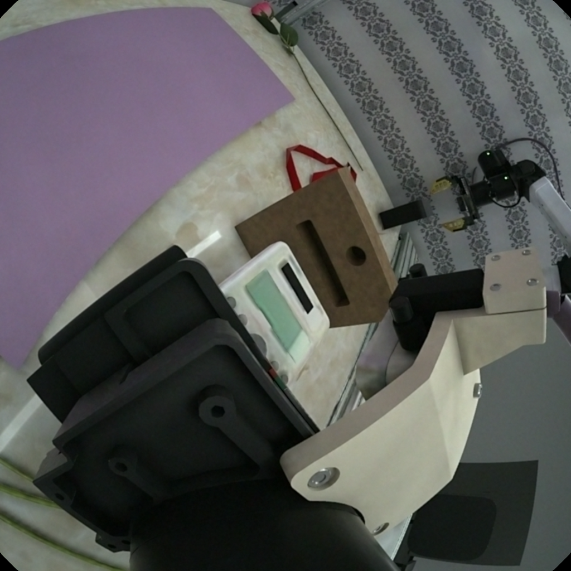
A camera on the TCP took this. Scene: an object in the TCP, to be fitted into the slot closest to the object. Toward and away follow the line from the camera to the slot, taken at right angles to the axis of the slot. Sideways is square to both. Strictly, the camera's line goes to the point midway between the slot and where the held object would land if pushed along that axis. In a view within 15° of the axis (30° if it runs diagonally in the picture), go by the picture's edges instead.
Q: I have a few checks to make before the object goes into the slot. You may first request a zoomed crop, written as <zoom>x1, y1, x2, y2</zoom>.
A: <zoom>210, 180, 420, 390</zoom>
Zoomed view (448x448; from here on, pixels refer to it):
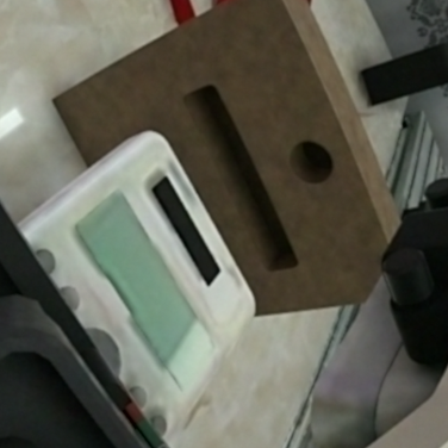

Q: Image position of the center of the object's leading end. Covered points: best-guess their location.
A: [201, 223]

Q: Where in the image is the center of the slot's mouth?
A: [243, 182]

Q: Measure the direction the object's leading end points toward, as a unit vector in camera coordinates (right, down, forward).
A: [0.52, -0.52, 0.68]

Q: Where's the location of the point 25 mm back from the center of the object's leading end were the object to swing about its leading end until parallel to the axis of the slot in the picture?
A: [164, 259]

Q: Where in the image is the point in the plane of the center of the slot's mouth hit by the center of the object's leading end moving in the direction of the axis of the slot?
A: [246, 180]

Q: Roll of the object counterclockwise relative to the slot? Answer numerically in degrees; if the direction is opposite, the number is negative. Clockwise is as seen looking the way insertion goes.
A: 0

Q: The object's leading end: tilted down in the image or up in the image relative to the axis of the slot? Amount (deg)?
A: 3° up

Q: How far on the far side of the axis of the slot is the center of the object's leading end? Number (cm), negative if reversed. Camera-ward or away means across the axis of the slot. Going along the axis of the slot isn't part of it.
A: -0.22

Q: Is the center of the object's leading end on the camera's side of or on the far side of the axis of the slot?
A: Camera's side
